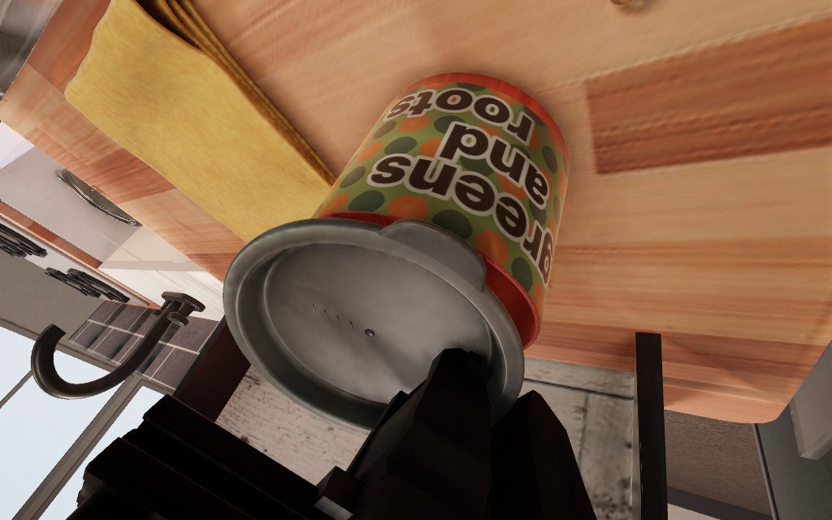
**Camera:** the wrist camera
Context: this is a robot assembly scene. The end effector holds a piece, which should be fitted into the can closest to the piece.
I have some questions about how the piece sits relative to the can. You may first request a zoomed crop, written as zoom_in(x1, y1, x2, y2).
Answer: zoom_in(200, 0, 680, 480)
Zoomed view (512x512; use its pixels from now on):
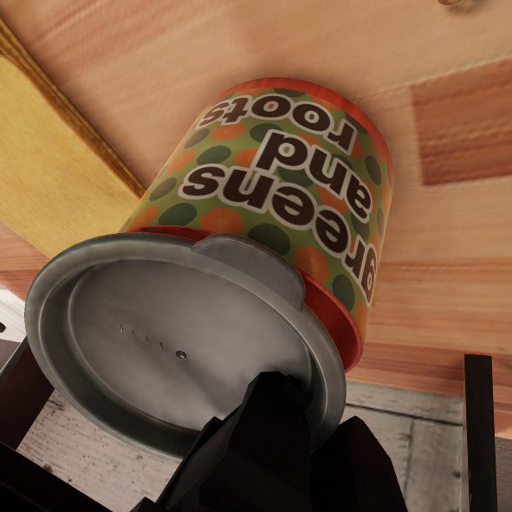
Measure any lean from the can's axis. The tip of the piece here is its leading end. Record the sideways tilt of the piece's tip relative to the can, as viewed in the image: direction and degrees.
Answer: Left, 2°
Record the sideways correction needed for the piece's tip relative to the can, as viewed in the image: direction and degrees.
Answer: Right, 2°
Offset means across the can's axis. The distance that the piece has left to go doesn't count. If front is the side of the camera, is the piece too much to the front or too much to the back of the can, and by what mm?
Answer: Too much to the front, 3 mm.
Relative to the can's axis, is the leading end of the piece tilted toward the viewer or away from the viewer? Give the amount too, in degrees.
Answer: 21° away
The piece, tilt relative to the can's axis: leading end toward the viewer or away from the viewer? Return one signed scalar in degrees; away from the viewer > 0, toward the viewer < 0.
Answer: 21
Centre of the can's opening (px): [224, 320]
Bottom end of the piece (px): [185, 357]
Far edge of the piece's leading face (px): [160, 420]
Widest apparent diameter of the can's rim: 265 px
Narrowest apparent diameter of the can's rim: 116 px
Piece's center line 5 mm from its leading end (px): [177, 375]
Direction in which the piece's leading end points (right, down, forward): [0.23, -0.57, 0.79]
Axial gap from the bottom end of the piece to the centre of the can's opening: 13 mm
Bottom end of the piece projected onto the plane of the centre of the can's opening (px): [208, 307]
